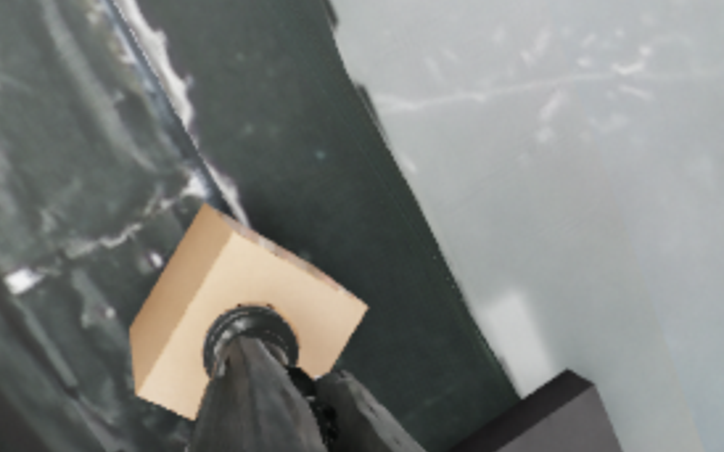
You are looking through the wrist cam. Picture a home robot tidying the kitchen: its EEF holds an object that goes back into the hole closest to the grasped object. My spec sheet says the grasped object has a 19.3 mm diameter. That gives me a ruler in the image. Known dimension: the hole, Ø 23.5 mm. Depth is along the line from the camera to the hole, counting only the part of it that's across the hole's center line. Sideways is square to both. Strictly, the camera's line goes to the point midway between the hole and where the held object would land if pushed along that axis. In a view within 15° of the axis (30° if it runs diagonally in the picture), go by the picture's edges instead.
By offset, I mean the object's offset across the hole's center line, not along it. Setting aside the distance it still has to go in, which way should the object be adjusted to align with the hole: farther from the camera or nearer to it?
Farther

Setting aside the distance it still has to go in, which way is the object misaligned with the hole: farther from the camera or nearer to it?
Nearer

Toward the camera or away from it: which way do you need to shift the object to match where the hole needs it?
Away
